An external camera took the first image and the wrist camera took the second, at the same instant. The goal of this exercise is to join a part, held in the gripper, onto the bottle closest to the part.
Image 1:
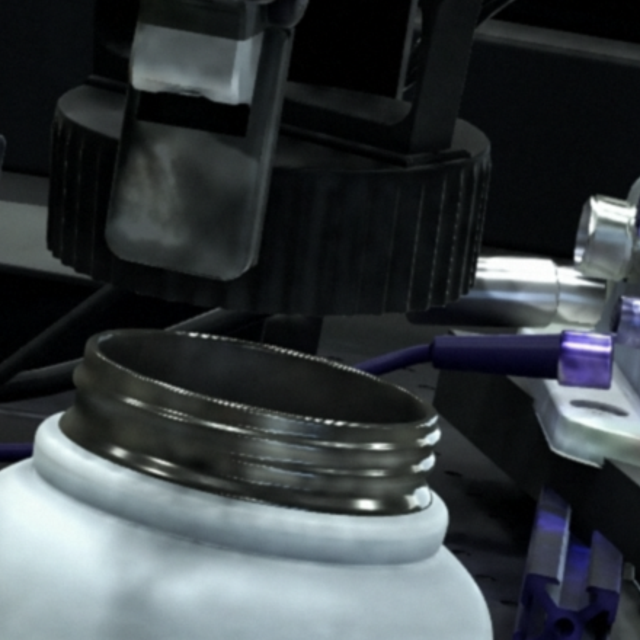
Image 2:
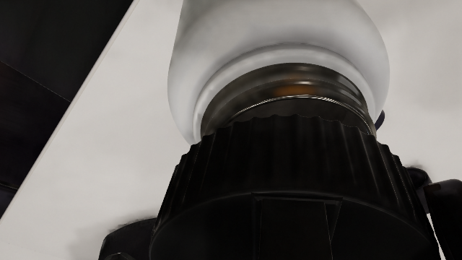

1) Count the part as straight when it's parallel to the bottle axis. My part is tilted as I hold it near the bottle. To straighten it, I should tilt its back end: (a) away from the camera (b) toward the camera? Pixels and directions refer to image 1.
a
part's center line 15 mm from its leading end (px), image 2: [286, 250]
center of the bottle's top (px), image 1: [263, 375]
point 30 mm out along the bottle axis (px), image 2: [304, 245]
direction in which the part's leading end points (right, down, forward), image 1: [-0.09, 0.97, 0.24]
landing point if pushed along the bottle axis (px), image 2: [277, 158]
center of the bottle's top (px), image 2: [288, 162]
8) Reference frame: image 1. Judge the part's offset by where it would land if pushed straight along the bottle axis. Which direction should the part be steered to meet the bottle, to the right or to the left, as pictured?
It should be steered to the right.
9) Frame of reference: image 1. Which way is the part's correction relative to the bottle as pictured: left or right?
Right
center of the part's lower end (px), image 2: [285, 203]
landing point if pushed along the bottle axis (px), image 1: [237, 371]
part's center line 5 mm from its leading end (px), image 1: [263, 232]
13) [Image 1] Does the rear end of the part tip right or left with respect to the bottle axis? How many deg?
left, 6 degrees
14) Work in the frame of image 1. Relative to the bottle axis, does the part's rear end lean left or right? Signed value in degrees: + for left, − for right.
6
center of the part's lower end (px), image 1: [260, 263]
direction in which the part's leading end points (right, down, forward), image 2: [0.10, -0.65, 0.75]
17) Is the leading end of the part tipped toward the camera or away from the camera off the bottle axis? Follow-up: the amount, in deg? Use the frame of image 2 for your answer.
away, 4 degrees
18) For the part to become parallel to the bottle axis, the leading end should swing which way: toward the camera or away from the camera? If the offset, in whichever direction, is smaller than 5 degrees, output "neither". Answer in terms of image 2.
neither
